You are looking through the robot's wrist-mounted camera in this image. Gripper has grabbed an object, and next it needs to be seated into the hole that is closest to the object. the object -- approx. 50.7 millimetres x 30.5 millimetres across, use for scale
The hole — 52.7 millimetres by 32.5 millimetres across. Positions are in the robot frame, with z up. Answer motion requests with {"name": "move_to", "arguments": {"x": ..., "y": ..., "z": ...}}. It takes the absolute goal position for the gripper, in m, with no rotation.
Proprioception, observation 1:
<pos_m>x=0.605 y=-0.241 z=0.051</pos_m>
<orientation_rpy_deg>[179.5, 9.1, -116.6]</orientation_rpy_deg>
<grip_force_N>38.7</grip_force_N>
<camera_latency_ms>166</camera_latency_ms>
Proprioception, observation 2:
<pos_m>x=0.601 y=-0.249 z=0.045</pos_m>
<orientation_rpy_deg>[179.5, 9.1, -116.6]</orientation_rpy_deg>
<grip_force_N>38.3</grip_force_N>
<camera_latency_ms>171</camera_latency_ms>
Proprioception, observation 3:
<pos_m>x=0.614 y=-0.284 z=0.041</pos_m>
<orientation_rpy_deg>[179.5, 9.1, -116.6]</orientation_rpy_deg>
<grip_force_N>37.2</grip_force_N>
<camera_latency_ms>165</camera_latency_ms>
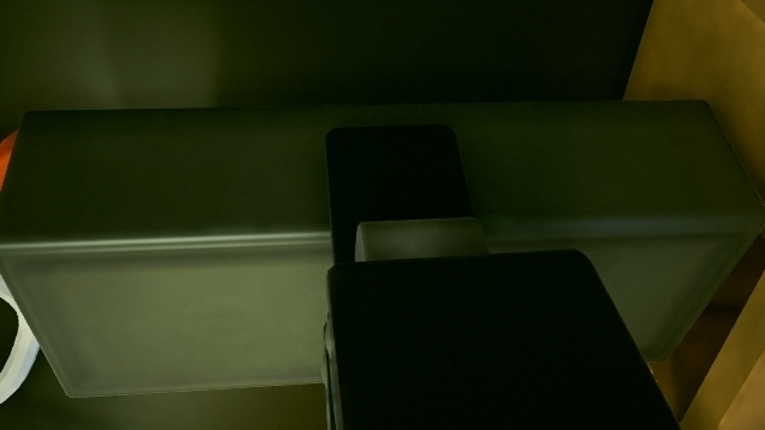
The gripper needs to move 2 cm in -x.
{"name": "move_to", "arguments": {"x": 0.594, "y": -0.284, "z": 0.041}}
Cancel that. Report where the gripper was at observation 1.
x=0.605 y=-0.241 z=0.051
